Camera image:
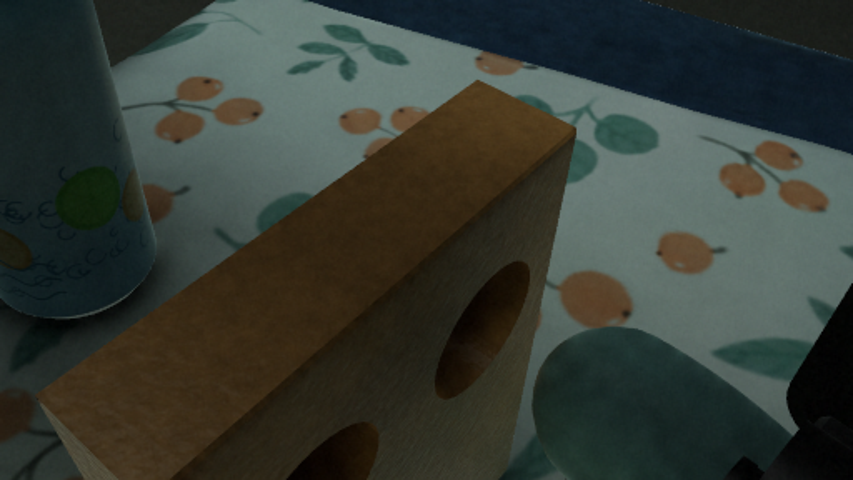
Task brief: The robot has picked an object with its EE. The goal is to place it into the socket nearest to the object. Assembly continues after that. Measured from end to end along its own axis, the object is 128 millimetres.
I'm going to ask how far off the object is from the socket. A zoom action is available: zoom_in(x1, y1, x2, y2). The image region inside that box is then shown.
zoom_in(360, 70, 770, 480)
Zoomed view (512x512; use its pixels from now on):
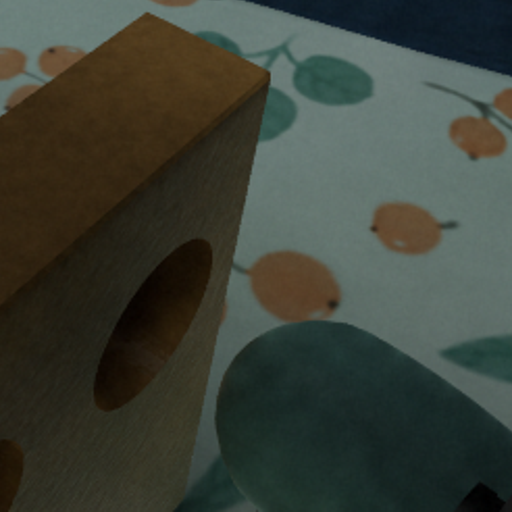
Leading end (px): (236, 364)
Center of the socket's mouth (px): (155, 326)
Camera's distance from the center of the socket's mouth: 16.3 cm
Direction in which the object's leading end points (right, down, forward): [-0.70, -0.49, 0.53]
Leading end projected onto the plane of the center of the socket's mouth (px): (160, 315)
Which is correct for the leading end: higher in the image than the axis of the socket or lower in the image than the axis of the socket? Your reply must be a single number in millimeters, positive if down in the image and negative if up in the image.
-1.9
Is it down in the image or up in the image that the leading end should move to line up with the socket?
Down
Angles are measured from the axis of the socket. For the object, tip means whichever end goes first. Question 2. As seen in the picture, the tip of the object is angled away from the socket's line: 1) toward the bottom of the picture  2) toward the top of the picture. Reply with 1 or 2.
2
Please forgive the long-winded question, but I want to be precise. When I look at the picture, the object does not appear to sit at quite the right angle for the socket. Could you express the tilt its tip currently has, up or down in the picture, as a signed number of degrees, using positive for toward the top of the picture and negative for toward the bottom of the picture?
+3°
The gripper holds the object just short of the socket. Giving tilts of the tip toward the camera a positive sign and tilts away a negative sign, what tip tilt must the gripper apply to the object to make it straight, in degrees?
+6°
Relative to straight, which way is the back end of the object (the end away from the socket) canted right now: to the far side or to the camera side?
Camera side
